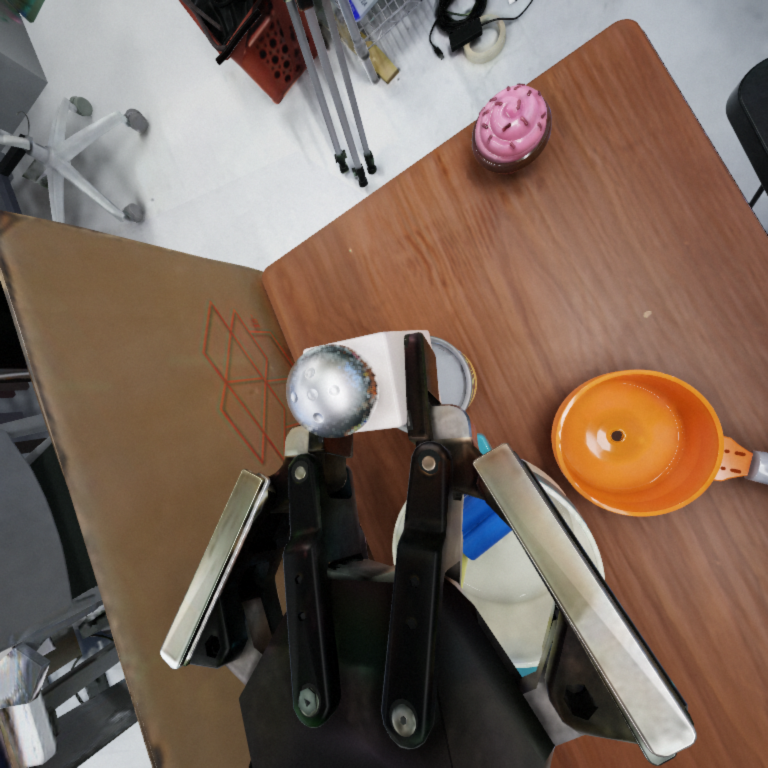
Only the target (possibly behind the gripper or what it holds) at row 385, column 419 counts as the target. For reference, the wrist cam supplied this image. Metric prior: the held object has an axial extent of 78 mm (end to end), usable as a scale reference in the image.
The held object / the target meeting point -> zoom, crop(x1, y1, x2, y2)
crop(290, 270, 570, 550)
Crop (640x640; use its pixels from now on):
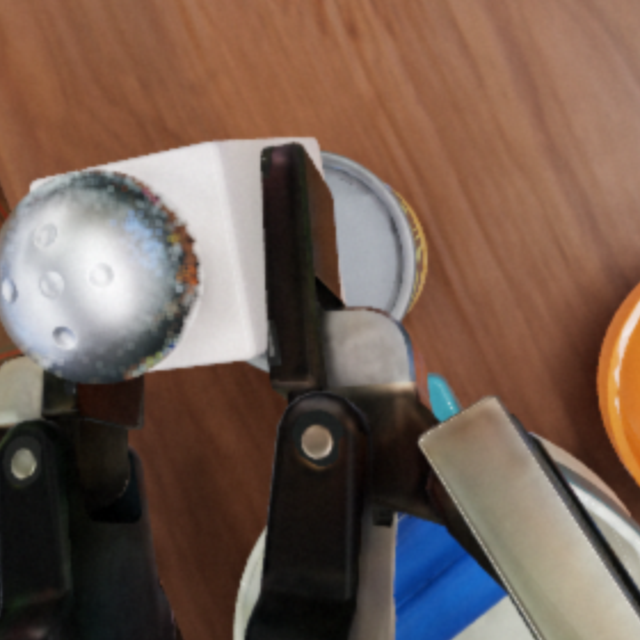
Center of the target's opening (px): [297, 264]
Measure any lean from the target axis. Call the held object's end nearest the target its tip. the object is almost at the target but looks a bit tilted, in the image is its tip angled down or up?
its tip is angled up.
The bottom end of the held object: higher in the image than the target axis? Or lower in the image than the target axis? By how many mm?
Higher, 7 mm
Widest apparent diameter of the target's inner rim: 205 px
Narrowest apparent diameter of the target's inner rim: 200 px
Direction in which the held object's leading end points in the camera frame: [0.32, -0.09, 0.94]
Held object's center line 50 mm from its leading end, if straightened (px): [144, 241]
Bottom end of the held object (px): [249, 239]
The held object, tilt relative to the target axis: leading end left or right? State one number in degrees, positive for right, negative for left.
-1.4
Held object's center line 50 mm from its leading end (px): [153, 262]
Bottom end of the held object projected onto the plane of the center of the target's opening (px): [318, 238]
